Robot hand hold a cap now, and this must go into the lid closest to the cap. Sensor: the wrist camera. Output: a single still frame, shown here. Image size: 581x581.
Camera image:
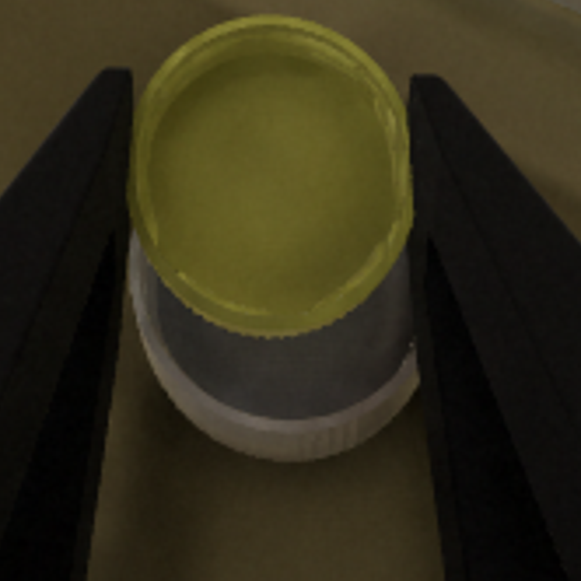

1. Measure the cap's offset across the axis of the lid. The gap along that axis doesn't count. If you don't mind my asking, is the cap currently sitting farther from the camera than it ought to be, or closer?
closer
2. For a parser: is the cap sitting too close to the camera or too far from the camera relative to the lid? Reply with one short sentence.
It is too close to the camera.
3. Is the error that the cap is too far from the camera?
No
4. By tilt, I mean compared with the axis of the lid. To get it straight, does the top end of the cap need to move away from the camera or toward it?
Away
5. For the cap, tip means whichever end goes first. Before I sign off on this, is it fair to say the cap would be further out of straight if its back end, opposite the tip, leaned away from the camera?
No
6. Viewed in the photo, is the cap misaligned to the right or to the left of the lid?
Left
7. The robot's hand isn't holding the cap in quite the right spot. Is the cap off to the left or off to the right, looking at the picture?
It's off to the left.
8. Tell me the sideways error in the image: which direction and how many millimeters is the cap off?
Left, 1.9 mm
